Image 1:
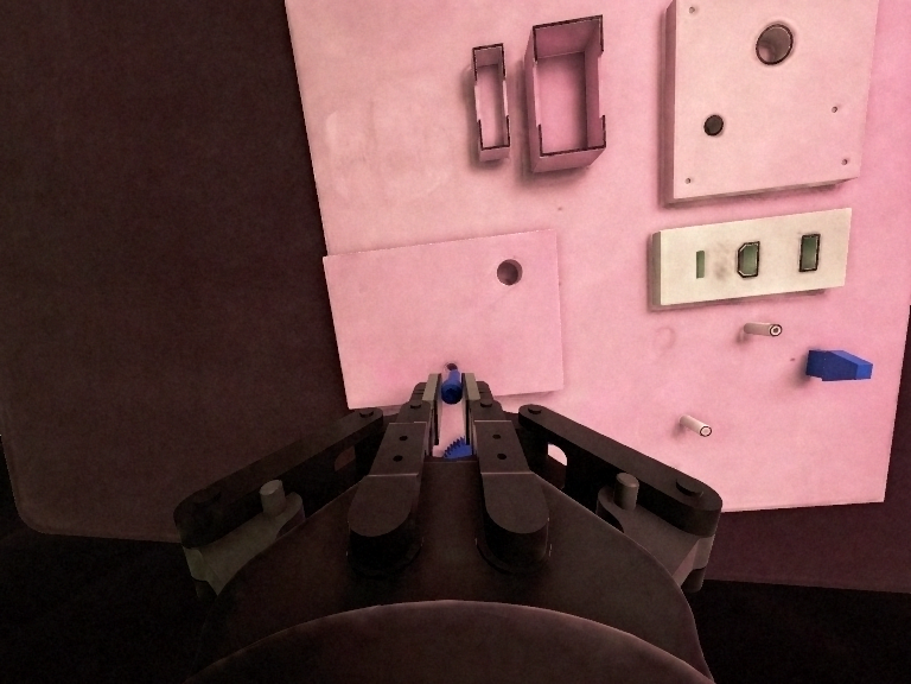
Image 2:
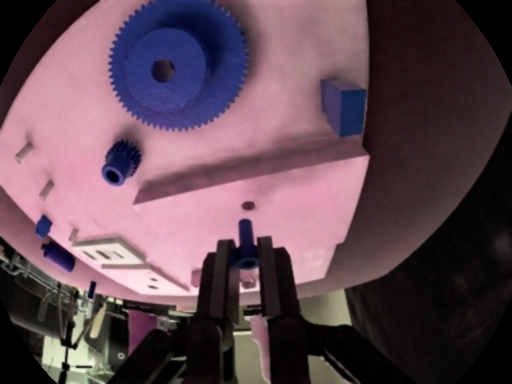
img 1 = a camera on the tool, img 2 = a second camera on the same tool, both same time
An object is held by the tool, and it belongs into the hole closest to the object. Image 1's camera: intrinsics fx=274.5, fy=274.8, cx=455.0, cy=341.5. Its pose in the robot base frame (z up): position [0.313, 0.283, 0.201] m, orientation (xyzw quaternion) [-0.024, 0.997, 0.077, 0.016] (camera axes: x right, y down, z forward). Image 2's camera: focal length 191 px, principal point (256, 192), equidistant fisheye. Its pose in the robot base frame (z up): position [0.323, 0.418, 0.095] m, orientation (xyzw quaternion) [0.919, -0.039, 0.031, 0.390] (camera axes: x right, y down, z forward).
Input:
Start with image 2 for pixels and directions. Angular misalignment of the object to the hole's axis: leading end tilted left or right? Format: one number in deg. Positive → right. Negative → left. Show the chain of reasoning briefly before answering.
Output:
Leading end at (245, 222)
20 mm back along its center line: (247, 252)
If it were straight, that would be at (247, 255)
The difference has a component of 0.7 px right
At about 2.02 px/mm, that's 0.7 / 2.02 = 0.3 mm
Its back end leans asin(0.3 / 20) = 1° that way, so its leading end points left
Answer: -1
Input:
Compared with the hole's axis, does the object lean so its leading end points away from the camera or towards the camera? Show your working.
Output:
Leading end at (245, 222)
20 mm back along its center line: (247, 252)
If it were straight, that would be at (247, 255)
The difference has a component of 2.2 px towards the camera
At about 0.86 px/mm, that's 2.2 / 0.86 = 2.6 mm
Its back end leans asin(2.6 / 20) = 7° that way, so its leading end points away from the camera
Answer: away
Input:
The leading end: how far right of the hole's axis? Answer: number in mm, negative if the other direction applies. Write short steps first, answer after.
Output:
Leading end at (245, 222), hole at (248, 206)
Gap along the axis ≈ 12.2 mm
Pushed straight in, it lands at (244, 206)
Its miss has a component of 4.5 px left
Scale that way ≈ 1.67 px/mm
Offset = 4.5 / 1.67 = 2.7 mm
Answer: -2.7
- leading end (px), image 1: (454, 375)
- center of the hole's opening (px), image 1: (451, 369)
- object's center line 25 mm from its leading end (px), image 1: (451, 393)
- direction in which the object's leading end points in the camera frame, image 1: [0.06, -0.27, 0.96]
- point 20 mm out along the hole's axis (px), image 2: (250, 234)
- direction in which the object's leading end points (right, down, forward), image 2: [-0.10, -0.62, 0.78]
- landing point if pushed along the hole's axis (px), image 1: (455, 370)
